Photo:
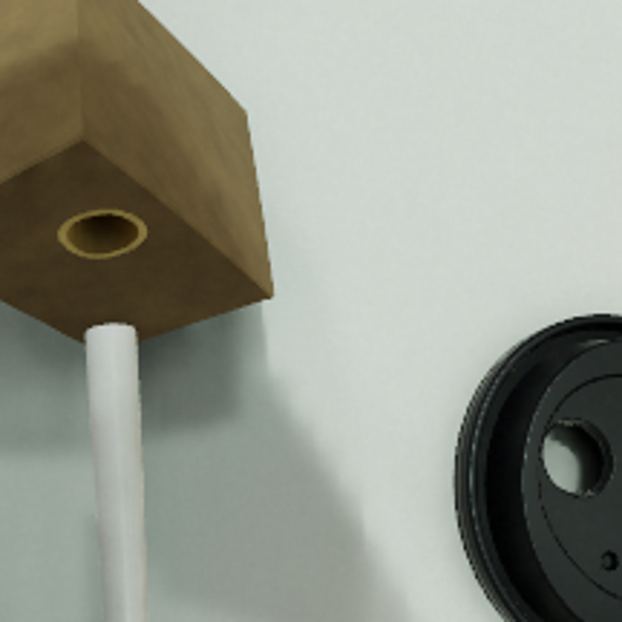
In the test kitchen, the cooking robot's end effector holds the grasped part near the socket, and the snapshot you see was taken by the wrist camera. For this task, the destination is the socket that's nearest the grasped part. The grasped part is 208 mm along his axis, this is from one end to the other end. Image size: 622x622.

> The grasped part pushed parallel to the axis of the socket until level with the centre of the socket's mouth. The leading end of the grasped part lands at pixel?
(105, 246)

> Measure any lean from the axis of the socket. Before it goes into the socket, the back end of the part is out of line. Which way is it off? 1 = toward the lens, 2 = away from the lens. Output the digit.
2

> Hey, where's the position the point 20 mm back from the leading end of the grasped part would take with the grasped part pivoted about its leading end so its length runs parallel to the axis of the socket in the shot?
(116, 448)

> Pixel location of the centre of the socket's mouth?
(102, 234)

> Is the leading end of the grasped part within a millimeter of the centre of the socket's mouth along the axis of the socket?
no

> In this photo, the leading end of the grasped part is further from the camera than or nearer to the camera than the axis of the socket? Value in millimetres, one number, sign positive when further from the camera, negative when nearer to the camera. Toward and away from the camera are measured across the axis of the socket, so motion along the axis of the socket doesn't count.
+3.5

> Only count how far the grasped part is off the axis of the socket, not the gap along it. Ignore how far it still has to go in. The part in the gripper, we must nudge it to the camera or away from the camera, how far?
To the camera, 3.5 mm.

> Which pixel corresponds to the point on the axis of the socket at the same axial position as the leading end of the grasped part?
(107, 321)

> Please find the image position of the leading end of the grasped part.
(110, 332)
